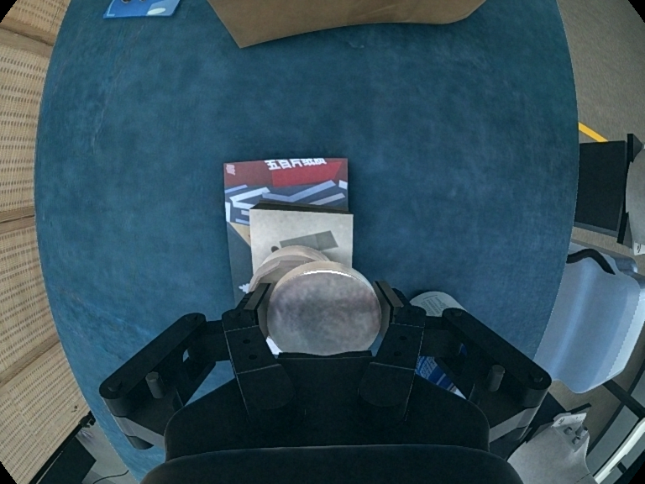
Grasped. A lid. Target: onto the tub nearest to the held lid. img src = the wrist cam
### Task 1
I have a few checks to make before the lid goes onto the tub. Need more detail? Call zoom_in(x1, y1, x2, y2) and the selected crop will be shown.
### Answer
zoom_in(190, 140, 420, 370)
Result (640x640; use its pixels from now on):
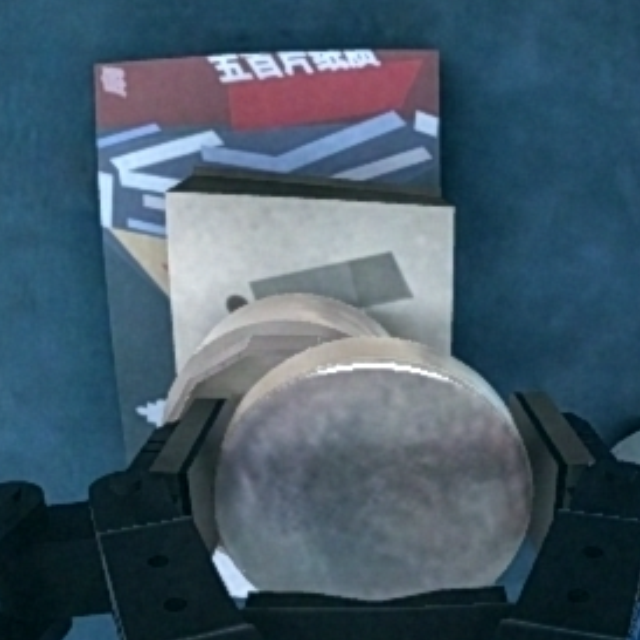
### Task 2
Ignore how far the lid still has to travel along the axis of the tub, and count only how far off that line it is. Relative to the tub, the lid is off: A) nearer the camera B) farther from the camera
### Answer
A
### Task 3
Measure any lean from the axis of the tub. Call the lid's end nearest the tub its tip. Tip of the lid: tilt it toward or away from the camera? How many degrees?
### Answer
Away, 3°
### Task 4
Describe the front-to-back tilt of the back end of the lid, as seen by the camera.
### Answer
Leaning away from the camera
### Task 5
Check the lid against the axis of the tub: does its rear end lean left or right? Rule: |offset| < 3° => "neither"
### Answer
neither
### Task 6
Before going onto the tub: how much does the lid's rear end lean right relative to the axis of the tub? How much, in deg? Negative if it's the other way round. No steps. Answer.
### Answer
1
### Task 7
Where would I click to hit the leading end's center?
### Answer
(371, 477)
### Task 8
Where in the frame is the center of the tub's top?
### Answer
(284, 469)
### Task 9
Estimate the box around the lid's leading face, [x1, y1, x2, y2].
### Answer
[221, 335, 521, 594]
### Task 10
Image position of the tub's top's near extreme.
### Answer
(297, 345)
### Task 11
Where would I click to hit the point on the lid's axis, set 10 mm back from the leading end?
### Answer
(372, 504)
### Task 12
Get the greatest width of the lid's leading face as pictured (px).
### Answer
300
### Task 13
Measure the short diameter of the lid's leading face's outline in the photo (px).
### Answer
259
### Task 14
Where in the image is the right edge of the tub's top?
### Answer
(414, 485)
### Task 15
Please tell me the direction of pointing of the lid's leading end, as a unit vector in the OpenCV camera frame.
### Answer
[-0.01, -0.26, 0.97]
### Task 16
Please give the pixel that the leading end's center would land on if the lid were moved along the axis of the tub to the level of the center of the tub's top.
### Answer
(371, 467)
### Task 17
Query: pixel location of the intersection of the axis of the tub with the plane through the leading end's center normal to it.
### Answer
(282, 479)
